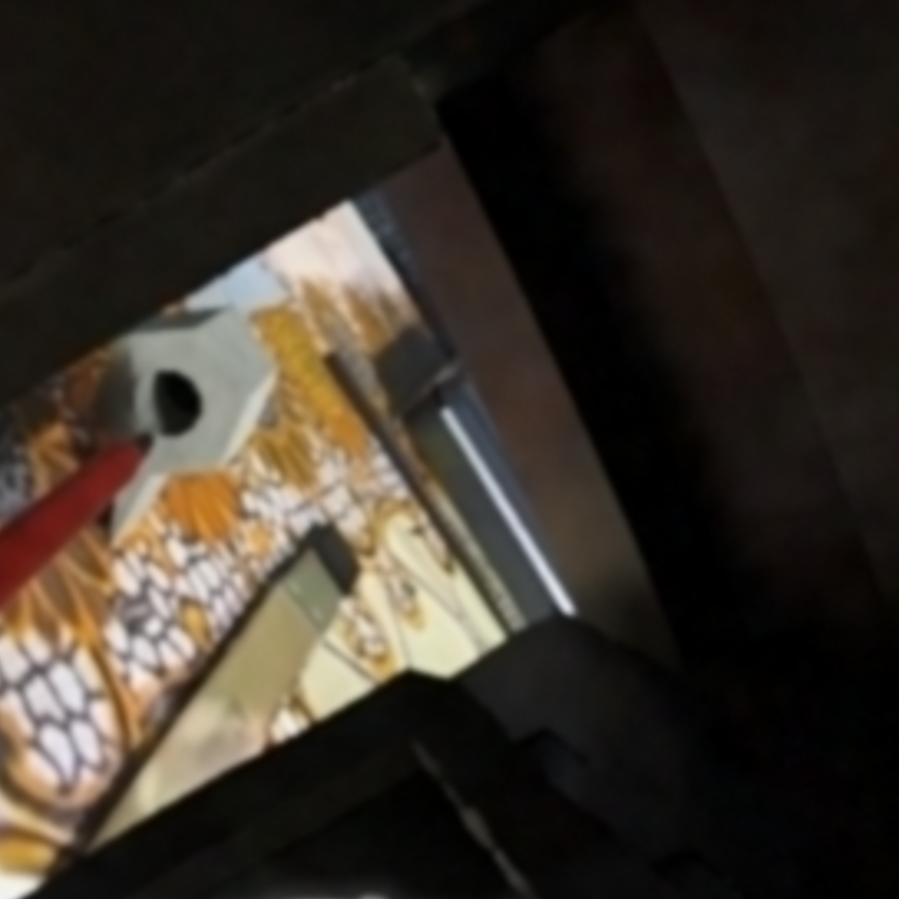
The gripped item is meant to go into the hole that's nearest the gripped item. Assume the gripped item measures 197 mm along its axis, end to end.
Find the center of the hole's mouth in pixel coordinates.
(168, 403)
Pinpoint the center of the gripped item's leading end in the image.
(151, 437)
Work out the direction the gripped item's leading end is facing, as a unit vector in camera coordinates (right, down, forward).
[0.17, -0.13, 0.98]
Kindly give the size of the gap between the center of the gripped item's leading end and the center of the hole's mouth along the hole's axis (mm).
1.5
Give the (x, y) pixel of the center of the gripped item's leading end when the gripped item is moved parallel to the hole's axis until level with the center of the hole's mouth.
(153, 435)
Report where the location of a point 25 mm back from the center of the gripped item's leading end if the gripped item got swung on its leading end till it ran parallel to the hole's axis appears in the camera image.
(105, 478)
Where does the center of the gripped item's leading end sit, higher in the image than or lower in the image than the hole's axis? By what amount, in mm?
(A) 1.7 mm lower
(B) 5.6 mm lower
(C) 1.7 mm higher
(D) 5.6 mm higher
B
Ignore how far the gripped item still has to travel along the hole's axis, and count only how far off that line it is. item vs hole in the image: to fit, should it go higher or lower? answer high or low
high
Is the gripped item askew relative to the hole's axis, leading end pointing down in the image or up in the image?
Down
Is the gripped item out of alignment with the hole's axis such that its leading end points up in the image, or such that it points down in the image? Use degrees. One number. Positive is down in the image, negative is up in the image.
3
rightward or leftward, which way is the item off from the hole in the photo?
leftward
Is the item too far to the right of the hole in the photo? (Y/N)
N
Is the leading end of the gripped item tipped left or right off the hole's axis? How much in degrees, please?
1 degree left
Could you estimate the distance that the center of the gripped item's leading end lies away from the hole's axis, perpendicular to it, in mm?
6.2
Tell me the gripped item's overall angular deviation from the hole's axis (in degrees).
3
